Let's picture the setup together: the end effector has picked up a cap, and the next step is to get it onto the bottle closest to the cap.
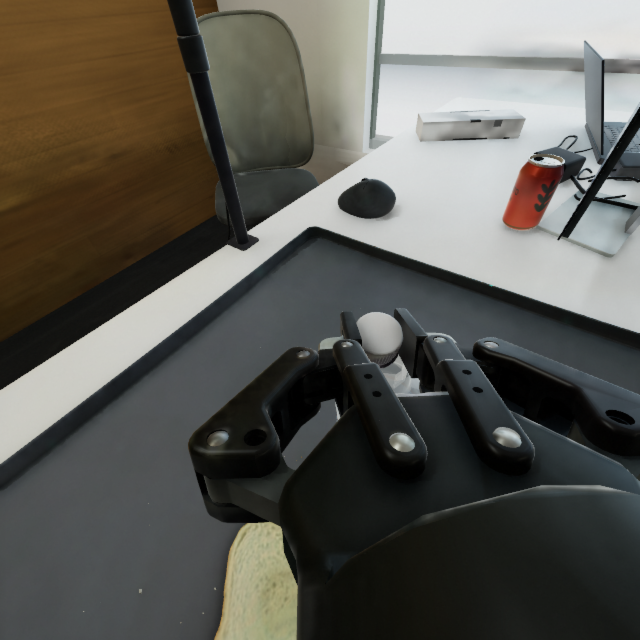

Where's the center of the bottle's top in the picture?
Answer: (389, 360)
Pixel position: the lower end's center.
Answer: (374, 346)
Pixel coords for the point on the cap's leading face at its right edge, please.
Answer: (398, 351)
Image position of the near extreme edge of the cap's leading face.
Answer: (369, 368)
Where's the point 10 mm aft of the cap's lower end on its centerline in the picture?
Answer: (376, 338)
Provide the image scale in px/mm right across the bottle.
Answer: 1.8
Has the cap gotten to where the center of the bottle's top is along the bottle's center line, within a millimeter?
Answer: no
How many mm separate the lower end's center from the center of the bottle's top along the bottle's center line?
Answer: 7 mm
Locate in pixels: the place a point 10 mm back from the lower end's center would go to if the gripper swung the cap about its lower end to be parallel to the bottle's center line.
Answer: (375, 334)
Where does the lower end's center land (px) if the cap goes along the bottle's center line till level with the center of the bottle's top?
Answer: (373, 353)
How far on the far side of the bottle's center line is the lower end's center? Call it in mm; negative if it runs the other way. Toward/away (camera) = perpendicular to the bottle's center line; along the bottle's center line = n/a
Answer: +3
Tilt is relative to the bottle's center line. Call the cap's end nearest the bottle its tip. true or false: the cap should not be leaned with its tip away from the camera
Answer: true
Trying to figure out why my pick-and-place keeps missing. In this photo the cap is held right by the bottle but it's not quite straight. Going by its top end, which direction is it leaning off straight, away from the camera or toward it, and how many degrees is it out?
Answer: Toward the camera, 11°
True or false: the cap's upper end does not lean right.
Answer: false
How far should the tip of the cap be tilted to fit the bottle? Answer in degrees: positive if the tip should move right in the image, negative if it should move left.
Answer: +6°
